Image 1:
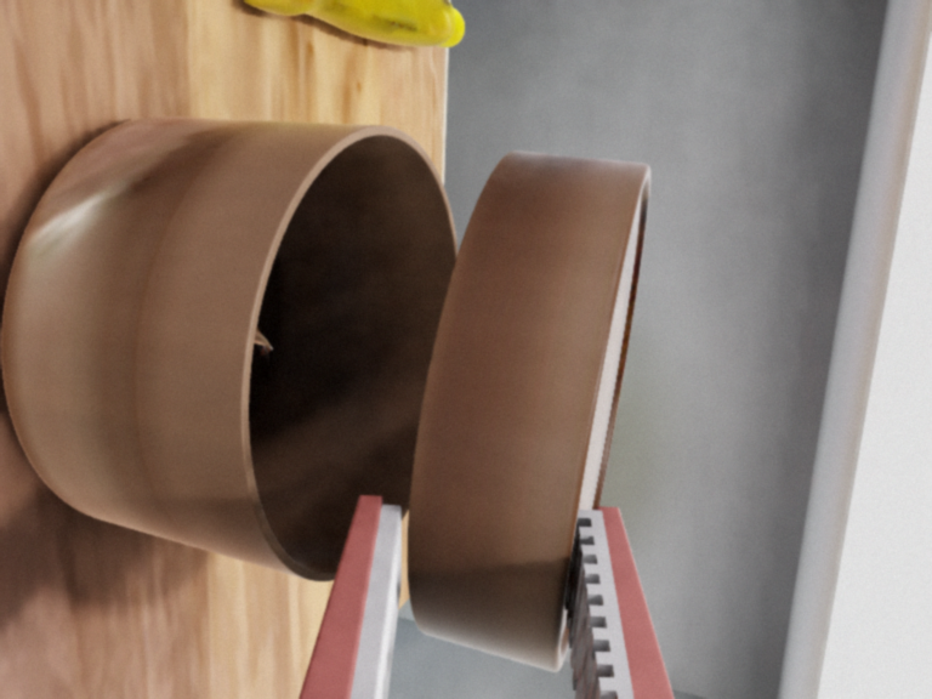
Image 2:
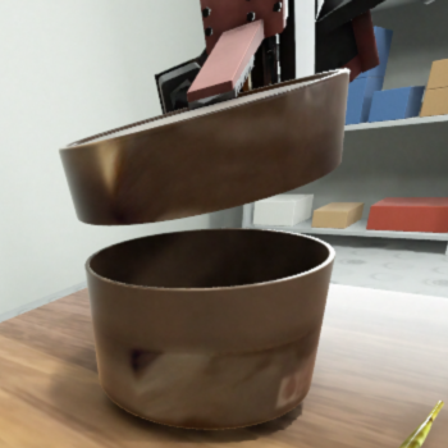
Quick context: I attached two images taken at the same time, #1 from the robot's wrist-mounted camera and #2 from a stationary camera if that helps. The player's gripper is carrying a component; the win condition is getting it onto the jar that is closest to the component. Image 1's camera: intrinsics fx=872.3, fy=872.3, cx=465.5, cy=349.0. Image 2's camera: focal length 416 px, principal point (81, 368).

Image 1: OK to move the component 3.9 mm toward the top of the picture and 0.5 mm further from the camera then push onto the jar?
No. Swing the component's back end 8.0° nearer to the camera, pivoting on its leading end. Then make that move, and guide it straight on.
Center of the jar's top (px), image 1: (377, 356)
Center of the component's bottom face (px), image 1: (483, 391)
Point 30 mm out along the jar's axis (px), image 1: (508, 376)
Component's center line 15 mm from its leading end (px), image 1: (555, 405)
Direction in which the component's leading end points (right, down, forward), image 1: [-0.96, -0.17, 0.21]
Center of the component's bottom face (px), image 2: (196, 185)
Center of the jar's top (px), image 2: (200, 252)
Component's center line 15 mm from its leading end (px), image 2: (192, 143)
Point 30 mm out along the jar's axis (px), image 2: (202, 172)
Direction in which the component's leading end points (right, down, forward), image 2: [0.24, 0.83, 0.49]
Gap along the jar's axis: 25.4 mm
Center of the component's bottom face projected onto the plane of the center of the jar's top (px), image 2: (195, 250)
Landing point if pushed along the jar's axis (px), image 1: (373, 373)
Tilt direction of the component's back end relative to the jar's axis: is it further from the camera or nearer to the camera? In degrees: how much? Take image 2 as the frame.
4.1° nearer
